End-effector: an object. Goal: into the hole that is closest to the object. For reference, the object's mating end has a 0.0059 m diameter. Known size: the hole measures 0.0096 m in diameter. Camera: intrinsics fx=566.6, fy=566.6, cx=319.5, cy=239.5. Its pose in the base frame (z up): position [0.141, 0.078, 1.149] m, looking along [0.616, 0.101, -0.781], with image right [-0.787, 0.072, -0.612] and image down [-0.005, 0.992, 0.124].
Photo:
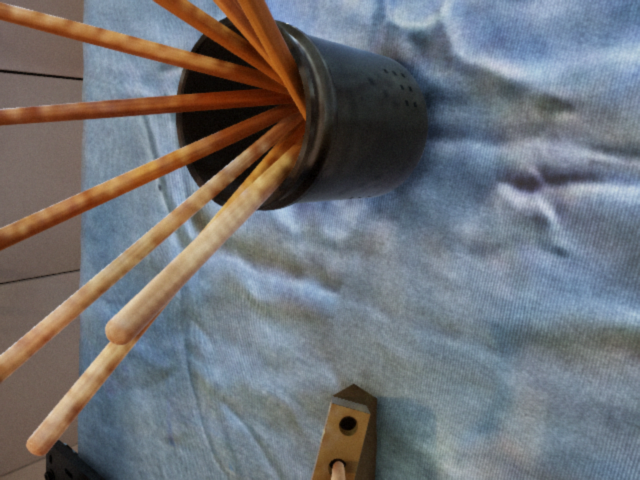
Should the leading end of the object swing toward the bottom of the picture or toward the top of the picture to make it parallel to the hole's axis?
up

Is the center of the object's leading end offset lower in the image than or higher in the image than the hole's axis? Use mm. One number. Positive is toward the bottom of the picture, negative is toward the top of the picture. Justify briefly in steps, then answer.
Leading end at [338, 466], hole at [337, 468]
Gap along the axis ≈ 0.9 mm
Pushed straight in, it lands at [338, 466]
Its miss has a component of 2.1 px toward the top of the picture
Scale that way ≈ 2.11 px/mm
Offset = 2.1 / 2.11 = 1.0 mm
Final answer: -1.0

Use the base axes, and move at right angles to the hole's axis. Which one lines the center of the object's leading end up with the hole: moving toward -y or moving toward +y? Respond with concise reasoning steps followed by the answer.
Move to the right ≈ -0.4 mm, along [-0.80, 0.07, -0.59]
Move toward the bottom of the picture ≈ 1.0 mm, along [-0.12, 0.96, 0.26]
y: -0.4 × 0.07 + 1.0 × 0.96 = 0.9 mm
Final answer: +y

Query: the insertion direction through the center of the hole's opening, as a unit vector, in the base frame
[0.59, 0.28, -0.76]

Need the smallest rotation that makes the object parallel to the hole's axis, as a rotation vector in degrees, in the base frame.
[-3, 0, -2]

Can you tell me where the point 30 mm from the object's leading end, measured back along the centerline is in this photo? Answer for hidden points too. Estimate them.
[338, 477]

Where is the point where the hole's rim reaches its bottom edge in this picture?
[337, 478]

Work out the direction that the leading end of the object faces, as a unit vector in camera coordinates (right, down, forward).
[0.03, 0.24, 0.97]
